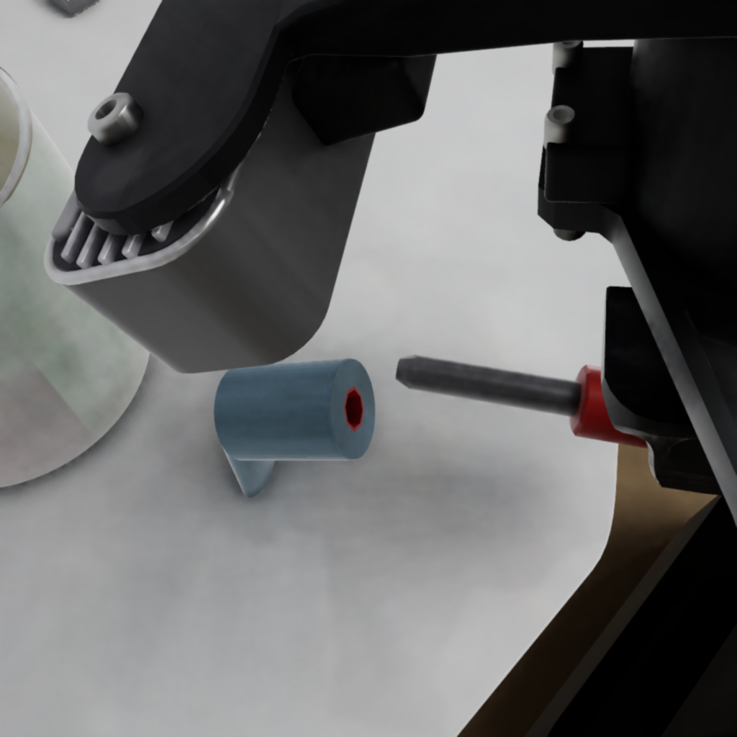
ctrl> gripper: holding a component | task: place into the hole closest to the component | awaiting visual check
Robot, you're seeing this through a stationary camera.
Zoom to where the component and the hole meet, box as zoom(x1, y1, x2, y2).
zoom(320, 230, 530, 440)
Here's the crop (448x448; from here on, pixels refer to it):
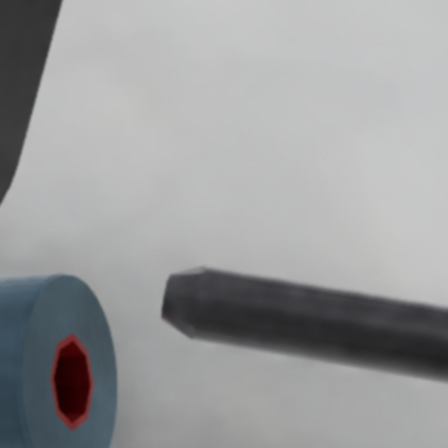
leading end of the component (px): (164, 296)
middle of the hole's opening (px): (72, 381)
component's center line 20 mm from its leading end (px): (340, 326)
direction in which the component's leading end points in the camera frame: [-0.98, -0.17, 0.08]
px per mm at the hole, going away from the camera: 3.8
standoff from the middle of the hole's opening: 11.4 mm
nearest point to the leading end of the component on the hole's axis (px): (163, 378)
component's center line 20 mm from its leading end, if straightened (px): (334, 286)
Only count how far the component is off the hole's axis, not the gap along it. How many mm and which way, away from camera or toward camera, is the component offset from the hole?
1.3 mm away from the camera.
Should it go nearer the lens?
Yes
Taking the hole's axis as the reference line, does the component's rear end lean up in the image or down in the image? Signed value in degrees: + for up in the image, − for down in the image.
-12
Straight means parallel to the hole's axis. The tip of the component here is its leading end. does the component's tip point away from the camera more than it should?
no
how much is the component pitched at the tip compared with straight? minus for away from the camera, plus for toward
+21°
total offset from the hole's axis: 9.3 mm
